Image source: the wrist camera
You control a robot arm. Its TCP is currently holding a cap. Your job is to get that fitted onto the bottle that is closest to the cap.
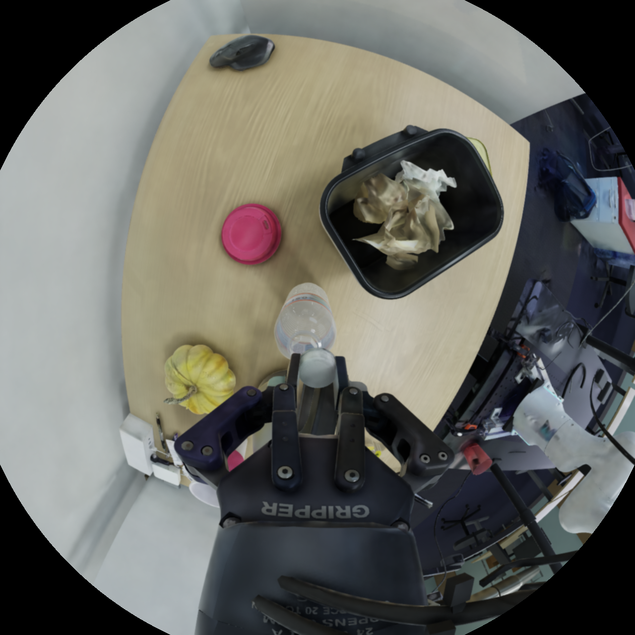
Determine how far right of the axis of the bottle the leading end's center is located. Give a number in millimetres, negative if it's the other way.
11

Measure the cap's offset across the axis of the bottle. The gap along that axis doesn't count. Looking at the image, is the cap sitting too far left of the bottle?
No

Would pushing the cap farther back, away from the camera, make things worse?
No

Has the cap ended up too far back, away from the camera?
No

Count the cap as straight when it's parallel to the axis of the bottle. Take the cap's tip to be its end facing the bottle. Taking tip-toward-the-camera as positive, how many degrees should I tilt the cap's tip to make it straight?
-6.9 degrees

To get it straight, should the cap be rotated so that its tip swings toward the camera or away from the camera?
Away from the camera
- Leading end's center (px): (317, 363)
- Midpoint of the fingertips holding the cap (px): (317, 365)
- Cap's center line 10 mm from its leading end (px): (317, 371)
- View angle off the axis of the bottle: 25.0°
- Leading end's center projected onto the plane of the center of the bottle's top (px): (316, 350)
